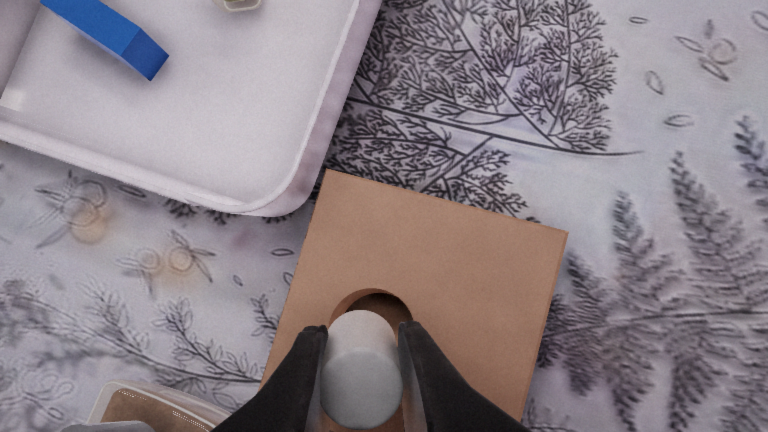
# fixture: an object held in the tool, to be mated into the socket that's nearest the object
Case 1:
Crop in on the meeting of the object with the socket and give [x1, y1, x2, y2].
[300, 212, 520, 432]
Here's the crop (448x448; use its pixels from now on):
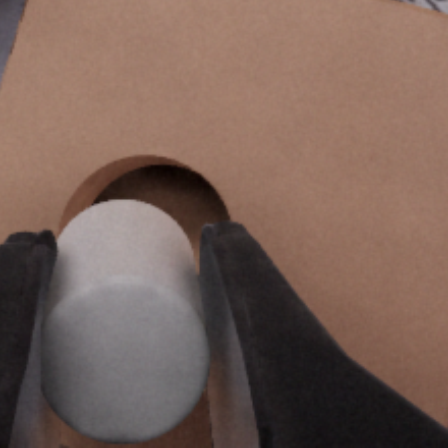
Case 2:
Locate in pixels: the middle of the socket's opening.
x=145, y=244
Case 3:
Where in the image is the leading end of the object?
x=122, y=269
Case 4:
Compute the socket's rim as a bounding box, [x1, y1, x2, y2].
[57, 155, 234, 336]
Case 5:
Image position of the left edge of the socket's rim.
x=56, y=245
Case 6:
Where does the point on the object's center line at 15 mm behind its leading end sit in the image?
x=123, y=313
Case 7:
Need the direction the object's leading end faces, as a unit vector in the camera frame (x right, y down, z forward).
[-0.03, -0.10, 0.99]
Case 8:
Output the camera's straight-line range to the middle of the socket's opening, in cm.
17.6 cm
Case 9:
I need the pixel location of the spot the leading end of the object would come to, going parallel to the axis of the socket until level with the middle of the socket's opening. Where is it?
x=145, y=271
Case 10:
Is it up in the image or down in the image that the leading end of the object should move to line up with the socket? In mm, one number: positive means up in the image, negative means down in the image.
2.9
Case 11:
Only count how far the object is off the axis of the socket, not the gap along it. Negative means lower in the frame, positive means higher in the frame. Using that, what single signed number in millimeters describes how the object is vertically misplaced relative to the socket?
-2.9 mm
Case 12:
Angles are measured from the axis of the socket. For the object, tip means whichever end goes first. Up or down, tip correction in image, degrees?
Down 16°
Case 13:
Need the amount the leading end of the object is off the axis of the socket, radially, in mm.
2.9
